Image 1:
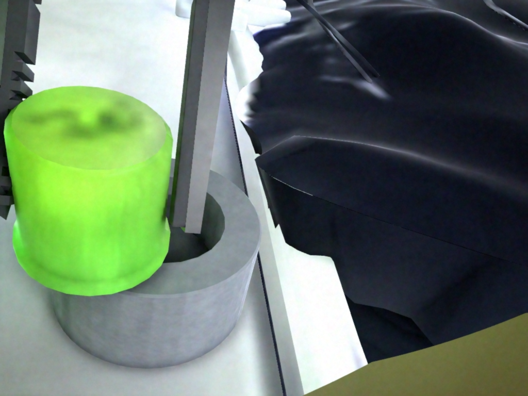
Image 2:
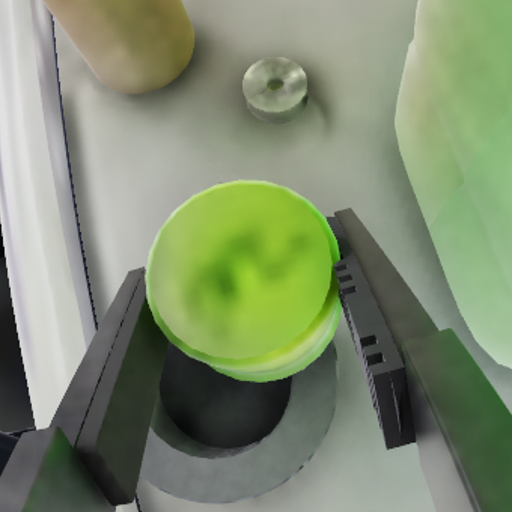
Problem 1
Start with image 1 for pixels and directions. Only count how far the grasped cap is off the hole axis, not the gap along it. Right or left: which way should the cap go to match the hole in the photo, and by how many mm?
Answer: Right, 16.3 mm
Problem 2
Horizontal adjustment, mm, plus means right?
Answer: 16.3 mm
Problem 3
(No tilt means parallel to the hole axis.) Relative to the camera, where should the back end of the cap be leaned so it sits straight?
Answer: Away from the camera
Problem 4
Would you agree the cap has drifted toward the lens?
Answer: Yes
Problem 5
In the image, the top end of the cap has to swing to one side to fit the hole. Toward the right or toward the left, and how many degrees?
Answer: Toward the left, 2°
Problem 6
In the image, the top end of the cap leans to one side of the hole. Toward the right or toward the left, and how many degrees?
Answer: Toward the right, 2°
